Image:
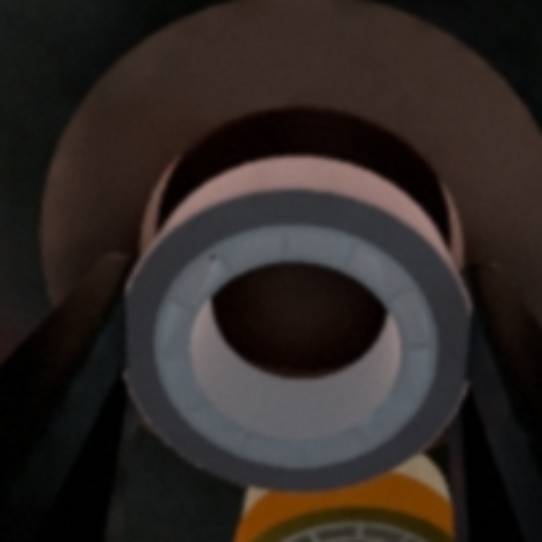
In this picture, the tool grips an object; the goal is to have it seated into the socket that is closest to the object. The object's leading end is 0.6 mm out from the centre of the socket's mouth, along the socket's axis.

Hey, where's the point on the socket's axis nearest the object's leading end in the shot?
(300, 264)
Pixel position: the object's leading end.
(299, 303)
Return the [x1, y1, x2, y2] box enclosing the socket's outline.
[140, 105, 462, 400]
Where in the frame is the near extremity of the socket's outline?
(315, 106)
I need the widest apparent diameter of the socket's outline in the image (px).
322 px
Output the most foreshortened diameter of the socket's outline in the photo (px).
293 px
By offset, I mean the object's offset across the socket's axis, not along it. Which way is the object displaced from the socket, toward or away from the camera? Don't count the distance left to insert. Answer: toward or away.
away
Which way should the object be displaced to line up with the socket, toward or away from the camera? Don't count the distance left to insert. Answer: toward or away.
toward
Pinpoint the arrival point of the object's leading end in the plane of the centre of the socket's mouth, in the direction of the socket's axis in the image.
(299, 301)
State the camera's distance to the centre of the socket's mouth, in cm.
11.4 cm
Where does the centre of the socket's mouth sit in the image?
(300, 263)
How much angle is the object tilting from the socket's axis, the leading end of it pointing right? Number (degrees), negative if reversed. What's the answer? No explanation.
0.0
